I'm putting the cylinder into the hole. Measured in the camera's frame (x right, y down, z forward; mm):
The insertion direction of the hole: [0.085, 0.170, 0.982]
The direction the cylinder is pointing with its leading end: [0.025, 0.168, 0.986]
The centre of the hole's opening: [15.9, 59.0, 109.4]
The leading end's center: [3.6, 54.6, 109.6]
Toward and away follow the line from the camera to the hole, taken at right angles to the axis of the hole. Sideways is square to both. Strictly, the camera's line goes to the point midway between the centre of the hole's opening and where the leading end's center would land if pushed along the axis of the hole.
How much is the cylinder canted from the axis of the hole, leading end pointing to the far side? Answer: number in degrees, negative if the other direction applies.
0
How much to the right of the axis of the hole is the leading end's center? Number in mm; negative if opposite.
-12.3
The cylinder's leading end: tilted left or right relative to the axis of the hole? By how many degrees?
left, 3°
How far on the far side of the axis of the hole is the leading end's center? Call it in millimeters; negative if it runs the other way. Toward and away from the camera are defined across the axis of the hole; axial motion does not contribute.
-4.3
